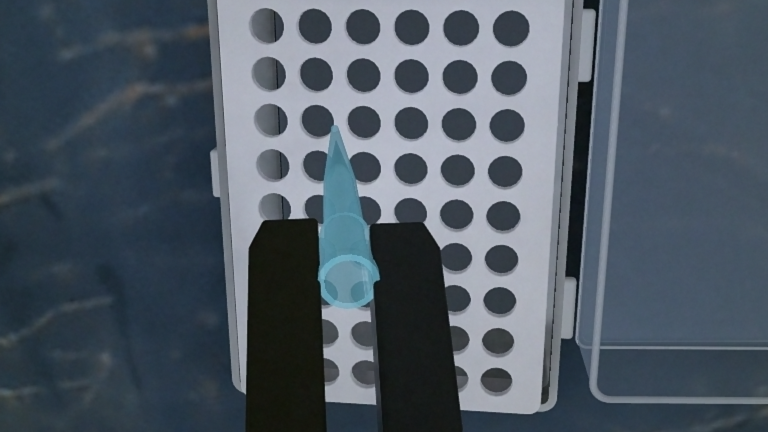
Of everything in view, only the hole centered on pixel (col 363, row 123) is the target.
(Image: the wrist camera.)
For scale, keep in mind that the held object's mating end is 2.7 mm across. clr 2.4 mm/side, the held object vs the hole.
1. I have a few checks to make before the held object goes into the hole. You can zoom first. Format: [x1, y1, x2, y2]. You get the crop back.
[240, 60, 410, 230]
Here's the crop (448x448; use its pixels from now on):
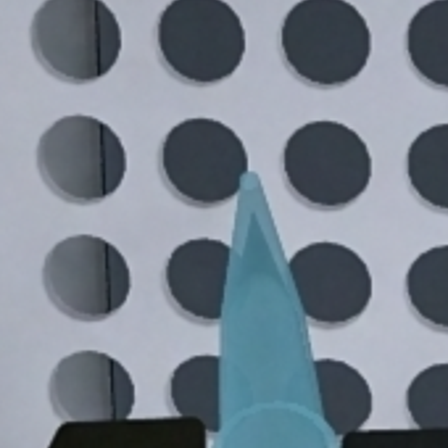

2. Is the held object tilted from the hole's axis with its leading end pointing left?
Yes

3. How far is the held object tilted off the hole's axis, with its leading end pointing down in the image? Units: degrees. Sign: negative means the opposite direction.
-6

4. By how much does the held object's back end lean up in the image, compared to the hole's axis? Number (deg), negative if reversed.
-6
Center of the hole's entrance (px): [325, 166]
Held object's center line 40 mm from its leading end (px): [267, 374]
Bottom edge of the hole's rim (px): [325, 211]
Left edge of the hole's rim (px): [279, 165]
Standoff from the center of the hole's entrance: 4 mm
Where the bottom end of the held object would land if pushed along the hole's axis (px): [257, 169]
